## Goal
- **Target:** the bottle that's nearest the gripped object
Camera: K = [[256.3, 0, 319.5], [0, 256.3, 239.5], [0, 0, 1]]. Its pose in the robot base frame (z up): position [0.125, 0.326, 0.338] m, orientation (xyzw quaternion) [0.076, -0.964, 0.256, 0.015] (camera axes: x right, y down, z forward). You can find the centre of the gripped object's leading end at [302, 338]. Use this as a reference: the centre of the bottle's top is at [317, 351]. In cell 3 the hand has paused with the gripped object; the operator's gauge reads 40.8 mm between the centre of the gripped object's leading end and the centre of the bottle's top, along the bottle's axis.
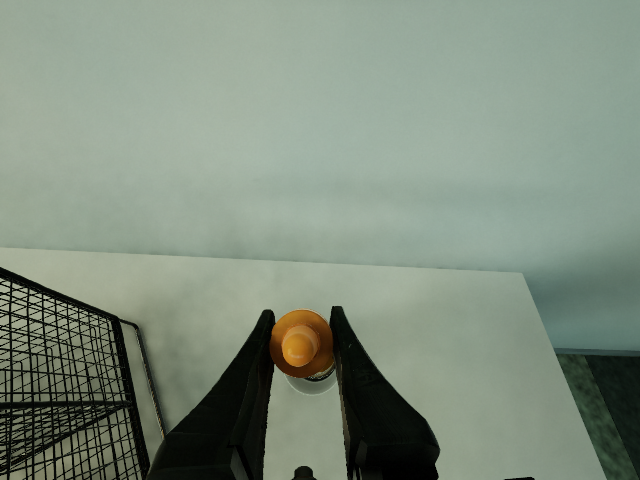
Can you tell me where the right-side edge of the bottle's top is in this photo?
[336, 351]
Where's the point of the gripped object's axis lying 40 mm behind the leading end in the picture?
[299, 349]
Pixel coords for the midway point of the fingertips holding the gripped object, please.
[302, 319]
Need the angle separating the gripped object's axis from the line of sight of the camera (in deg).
6°
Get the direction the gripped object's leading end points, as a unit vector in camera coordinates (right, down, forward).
[-0.03, 0.27, 0.96]
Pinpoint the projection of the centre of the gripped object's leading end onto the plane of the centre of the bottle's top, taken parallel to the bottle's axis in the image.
[302, 348]
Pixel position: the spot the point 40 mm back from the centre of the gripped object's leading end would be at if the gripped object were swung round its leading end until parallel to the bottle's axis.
[304, 323]
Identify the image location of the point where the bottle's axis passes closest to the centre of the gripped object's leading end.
[321, 342]
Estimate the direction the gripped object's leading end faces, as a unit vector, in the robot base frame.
[0.00, -0.25, -0.97]
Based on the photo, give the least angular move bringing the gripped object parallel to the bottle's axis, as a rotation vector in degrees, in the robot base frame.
[14, 0, 0]
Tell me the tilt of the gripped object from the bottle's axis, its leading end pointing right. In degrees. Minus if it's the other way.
2
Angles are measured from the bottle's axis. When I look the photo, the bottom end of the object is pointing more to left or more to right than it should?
right
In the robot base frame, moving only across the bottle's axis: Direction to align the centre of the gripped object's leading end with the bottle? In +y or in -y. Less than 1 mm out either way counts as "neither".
neither
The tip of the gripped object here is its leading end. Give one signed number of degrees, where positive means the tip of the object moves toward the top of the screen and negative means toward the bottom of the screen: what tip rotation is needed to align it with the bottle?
-14
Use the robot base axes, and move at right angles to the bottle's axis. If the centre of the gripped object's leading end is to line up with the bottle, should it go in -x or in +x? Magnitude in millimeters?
-x, 10.1 mm
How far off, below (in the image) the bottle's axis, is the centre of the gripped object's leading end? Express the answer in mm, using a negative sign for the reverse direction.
-1.7
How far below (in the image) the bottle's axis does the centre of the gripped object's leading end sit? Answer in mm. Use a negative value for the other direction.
-1.7
